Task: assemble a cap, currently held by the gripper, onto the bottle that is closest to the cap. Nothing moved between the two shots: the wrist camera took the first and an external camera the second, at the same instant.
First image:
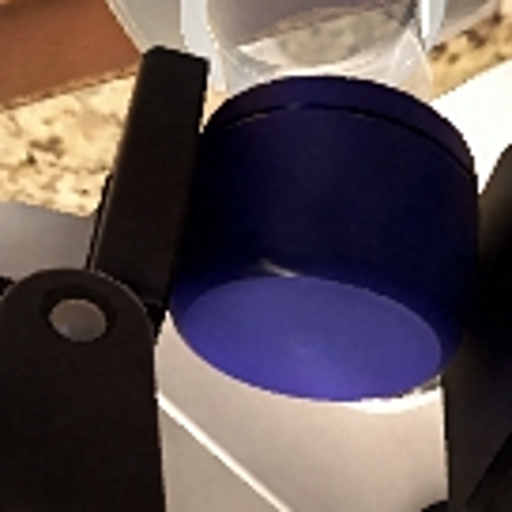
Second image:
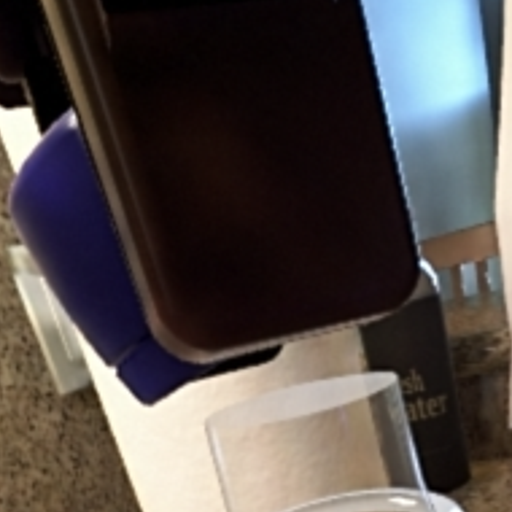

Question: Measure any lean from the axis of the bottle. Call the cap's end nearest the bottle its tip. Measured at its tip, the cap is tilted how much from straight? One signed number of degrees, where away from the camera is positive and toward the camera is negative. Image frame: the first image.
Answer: -12.9°
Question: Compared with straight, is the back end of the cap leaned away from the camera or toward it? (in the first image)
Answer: Away from the camera
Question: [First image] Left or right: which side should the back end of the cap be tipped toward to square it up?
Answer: Right
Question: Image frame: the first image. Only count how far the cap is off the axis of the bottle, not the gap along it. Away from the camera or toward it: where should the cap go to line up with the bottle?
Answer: Toward it
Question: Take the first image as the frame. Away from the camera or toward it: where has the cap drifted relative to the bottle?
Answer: Away from it
